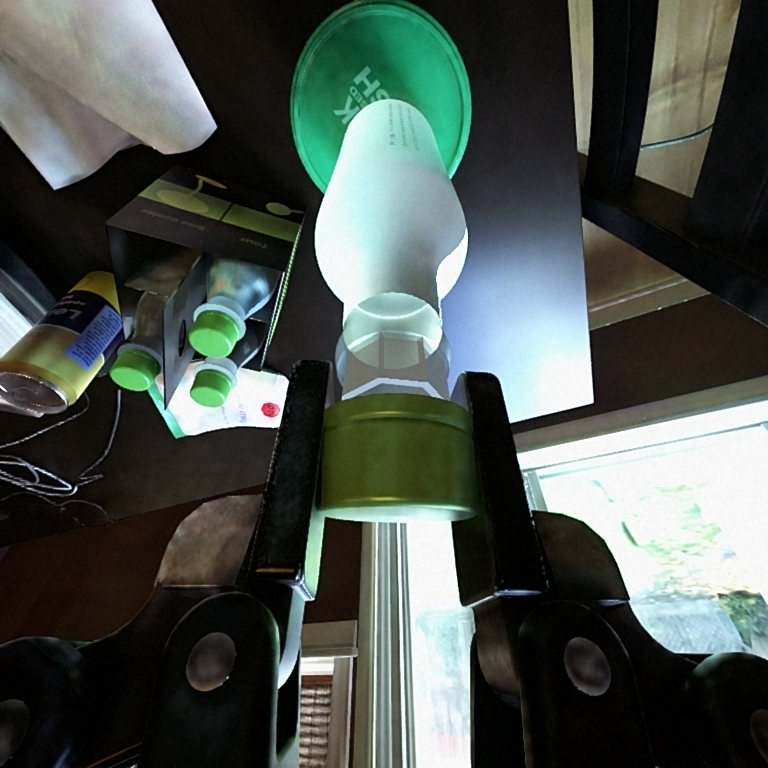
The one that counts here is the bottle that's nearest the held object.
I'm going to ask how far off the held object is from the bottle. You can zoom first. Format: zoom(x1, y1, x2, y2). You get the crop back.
zoom(290, 320, 520, 550)
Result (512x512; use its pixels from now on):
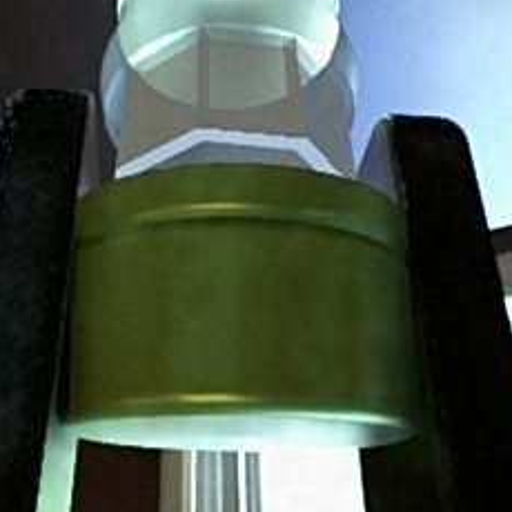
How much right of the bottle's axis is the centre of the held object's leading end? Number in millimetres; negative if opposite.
0.3
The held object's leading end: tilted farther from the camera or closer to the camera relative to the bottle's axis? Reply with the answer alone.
Closer
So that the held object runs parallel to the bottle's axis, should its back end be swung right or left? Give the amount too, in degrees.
Right, 1°
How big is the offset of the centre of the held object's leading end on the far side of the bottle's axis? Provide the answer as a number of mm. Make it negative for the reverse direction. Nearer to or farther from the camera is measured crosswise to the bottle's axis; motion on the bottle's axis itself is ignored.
-2.8
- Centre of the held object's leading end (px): [235, 229]
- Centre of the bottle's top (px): [230, 212]
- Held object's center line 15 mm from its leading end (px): [234, 422]
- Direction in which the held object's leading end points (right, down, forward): [0.02, -0.90, 0.43]
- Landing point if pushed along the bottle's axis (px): [234, 192]
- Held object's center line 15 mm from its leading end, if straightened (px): [238, 406]
